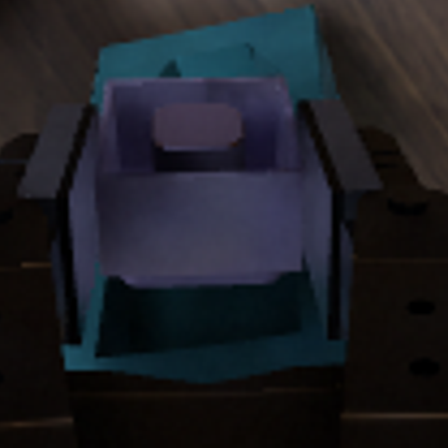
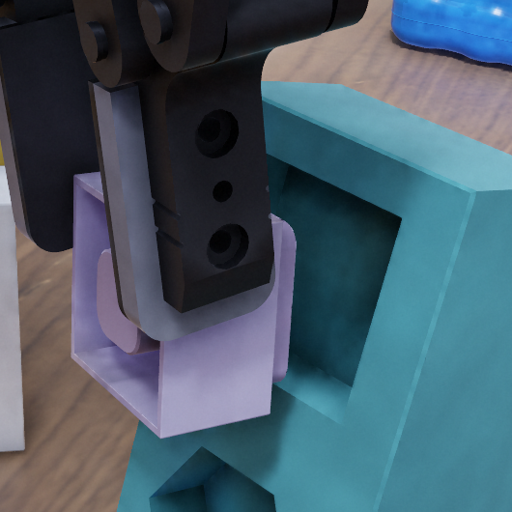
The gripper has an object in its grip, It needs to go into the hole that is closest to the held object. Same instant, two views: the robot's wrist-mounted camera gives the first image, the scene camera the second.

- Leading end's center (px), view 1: (200, 238)
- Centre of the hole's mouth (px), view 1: (199, 268)
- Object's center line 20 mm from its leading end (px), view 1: (197, 142)
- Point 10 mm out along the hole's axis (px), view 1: (182, 233)
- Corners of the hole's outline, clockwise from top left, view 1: (115, 212), (293, 183), (300, 332), (94, 358)
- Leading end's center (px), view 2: (248, 280)
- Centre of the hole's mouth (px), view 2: (289, 279)
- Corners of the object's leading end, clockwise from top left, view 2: (211, 177), (299, 227), (287, 387), (204, 326)
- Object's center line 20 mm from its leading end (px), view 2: (137, 298)
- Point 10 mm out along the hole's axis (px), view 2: (248, 284)
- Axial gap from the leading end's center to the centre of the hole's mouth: 0.73 cm
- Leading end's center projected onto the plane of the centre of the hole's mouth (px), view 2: (278, 276)
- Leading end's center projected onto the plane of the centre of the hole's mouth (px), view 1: (212, 264)
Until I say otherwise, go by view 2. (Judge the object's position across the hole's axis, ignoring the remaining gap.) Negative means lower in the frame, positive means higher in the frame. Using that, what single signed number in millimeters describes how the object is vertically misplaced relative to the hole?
+0.6 mm
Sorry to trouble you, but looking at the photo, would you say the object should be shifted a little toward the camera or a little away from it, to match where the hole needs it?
toward
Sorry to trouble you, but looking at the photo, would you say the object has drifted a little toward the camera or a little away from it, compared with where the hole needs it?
away
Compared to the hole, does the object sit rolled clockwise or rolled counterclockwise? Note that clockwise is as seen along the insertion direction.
Counterclockwise
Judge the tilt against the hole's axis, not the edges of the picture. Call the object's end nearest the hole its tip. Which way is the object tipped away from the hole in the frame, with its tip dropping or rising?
rising
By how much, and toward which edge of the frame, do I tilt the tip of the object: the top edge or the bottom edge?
3° toward the bottom edge
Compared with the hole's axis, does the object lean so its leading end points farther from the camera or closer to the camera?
Closer
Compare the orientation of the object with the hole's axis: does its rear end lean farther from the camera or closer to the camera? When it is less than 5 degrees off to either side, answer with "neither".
Farther
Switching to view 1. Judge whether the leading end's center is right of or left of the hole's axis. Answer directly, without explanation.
Right
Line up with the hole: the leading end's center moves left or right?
Left
